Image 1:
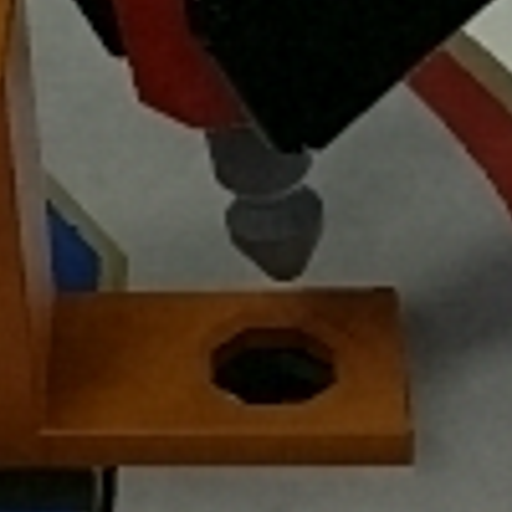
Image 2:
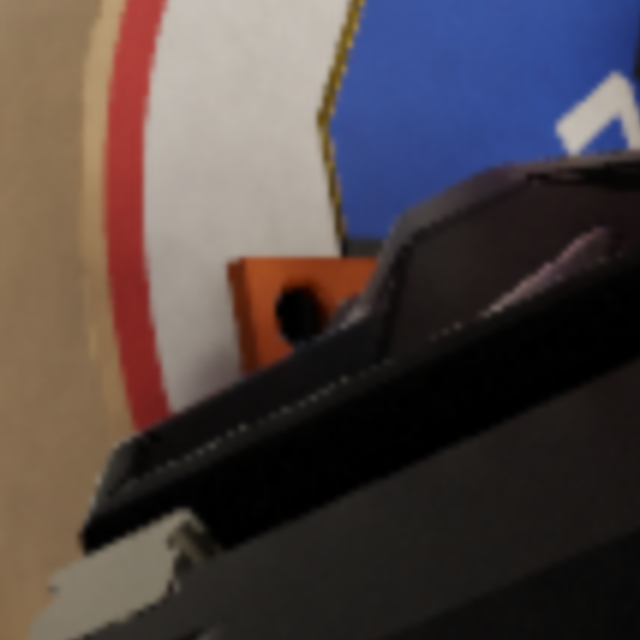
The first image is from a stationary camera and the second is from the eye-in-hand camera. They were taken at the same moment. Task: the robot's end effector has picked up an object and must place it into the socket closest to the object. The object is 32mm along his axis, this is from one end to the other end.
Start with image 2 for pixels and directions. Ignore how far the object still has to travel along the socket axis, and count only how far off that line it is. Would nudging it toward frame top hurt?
No
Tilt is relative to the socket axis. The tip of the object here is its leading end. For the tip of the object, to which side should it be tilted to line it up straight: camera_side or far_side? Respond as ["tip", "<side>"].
["tip", "far_side"]
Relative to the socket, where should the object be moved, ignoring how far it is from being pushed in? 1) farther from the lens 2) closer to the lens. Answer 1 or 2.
1
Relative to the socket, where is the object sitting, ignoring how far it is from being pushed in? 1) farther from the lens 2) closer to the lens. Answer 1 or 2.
2
